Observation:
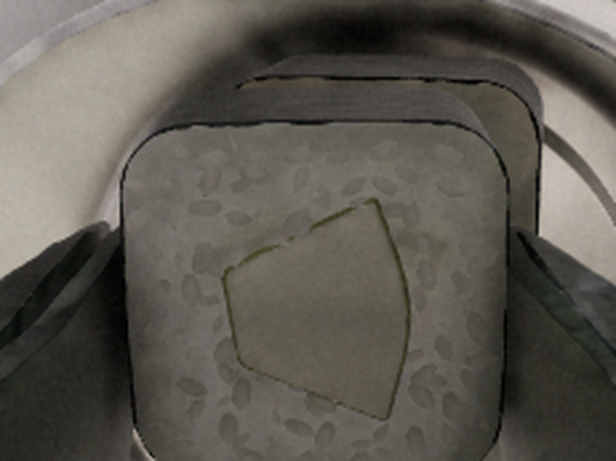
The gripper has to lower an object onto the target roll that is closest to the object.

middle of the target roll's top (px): (368, 241)
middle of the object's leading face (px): (318, 249)
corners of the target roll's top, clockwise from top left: (206, 74), (544, 80), (528, 406), (215, 382)
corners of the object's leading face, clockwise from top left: (146, 88), (488, 82), (479, 400), (163, 400)
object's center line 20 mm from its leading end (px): (315, 301)
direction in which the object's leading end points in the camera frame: [0.06, -0.29, 0.96]
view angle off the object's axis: 17 deg
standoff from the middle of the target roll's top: 6.4 mm
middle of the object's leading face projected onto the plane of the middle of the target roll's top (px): (327, 236)

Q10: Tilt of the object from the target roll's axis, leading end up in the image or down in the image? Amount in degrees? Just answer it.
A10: up, 1 deg

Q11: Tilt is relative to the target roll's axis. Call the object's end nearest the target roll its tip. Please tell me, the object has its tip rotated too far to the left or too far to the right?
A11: Too far to the left.

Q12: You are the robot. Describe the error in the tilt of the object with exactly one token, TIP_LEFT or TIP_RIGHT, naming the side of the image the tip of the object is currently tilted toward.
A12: TIP_LEFT

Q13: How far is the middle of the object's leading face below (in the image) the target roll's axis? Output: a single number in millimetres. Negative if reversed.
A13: -0.4

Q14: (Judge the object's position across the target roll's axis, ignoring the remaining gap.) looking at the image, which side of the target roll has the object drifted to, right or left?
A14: left

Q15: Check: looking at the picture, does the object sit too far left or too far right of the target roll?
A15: Too far left
